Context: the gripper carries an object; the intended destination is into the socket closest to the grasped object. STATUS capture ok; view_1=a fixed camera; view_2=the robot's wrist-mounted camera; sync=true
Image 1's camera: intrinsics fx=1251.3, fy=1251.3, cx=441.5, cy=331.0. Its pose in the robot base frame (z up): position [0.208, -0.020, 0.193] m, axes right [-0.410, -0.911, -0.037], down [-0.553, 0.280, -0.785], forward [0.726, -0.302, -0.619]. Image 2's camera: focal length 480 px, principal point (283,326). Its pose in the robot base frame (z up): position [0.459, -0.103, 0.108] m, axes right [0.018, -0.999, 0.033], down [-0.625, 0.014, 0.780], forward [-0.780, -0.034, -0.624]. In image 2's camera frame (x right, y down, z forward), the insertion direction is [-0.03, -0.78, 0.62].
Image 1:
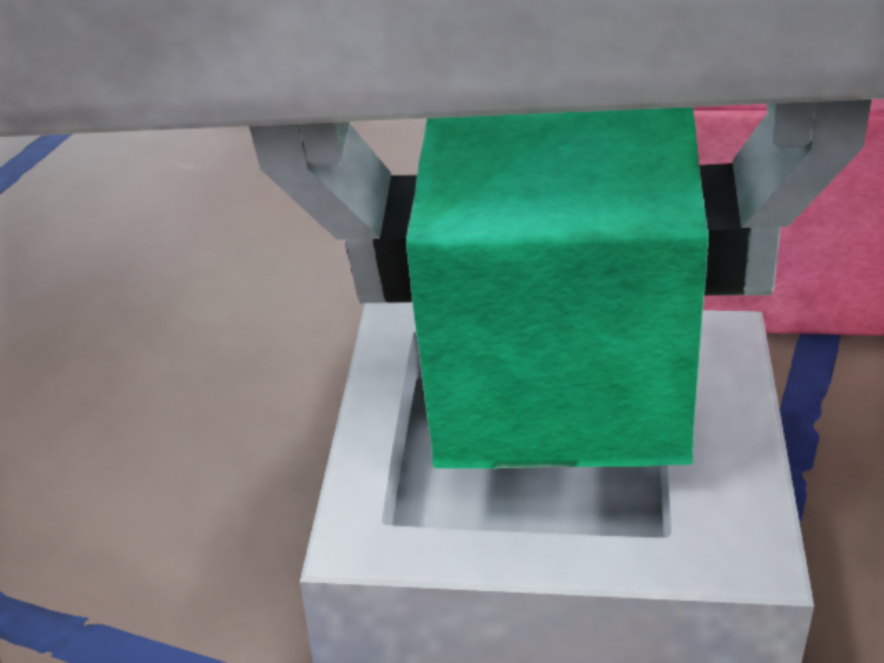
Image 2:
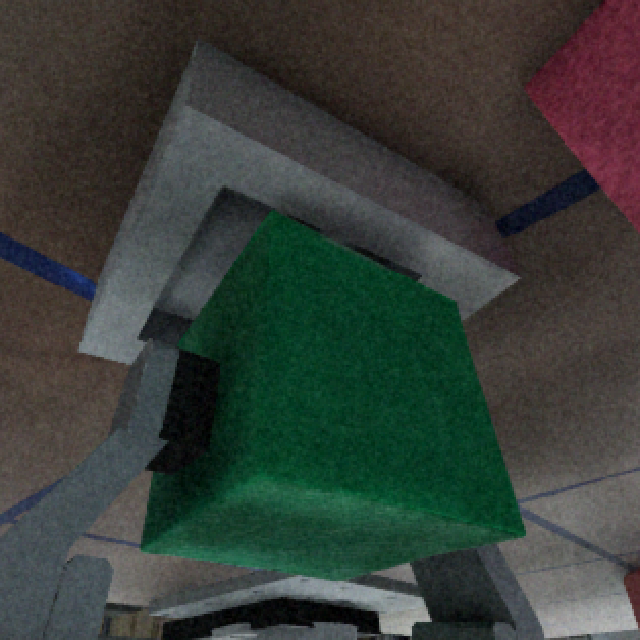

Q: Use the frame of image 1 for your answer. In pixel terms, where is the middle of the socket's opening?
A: (530,424)
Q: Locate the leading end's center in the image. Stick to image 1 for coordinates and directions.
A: (562,370)
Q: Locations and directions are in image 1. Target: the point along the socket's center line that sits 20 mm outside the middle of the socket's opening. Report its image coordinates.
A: (531,343)
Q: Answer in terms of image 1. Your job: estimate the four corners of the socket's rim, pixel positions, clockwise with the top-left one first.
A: (413,330), (660,337), (674,539), (378,526)
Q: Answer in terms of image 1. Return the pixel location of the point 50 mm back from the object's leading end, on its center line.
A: (546,148)
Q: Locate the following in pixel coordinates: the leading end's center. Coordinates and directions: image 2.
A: (304,326)
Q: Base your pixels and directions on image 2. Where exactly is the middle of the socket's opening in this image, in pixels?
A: (269,309)
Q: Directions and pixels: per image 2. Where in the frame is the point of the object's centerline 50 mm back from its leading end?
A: (299,550)
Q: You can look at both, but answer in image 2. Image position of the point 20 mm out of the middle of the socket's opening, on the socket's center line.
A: (270,376)
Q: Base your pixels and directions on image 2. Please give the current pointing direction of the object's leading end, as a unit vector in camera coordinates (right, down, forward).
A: [0.05, -0.77, 0.63]
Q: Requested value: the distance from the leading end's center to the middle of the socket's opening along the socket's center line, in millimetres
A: 8.0 mm
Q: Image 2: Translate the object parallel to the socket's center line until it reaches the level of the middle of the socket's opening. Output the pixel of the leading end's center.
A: (302,301)
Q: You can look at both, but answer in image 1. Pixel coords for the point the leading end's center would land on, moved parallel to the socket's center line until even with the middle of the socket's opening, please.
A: (561,401)
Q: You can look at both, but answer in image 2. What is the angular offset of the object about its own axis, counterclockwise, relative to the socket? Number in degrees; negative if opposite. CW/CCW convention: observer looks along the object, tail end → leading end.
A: 0
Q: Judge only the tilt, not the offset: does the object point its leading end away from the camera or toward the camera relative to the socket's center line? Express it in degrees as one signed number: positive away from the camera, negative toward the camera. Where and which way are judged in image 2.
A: +1
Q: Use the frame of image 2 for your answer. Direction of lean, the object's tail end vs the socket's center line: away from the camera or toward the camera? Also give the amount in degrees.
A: Toward, 1°
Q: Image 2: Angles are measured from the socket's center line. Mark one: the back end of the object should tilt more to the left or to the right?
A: right
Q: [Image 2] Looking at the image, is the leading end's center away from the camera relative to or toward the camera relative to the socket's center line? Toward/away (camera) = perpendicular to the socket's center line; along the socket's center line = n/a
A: Toward
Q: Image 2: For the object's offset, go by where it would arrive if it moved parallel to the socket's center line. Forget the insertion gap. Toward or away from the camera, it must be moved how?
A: Away from the camera
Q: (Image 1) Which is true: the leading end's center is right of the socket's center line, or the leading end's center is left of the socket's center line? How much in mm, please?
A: Right, 5.9 mm
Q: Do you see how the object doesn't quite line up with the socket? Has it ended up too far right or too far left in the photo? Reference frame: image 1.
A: It's ended up too far right.
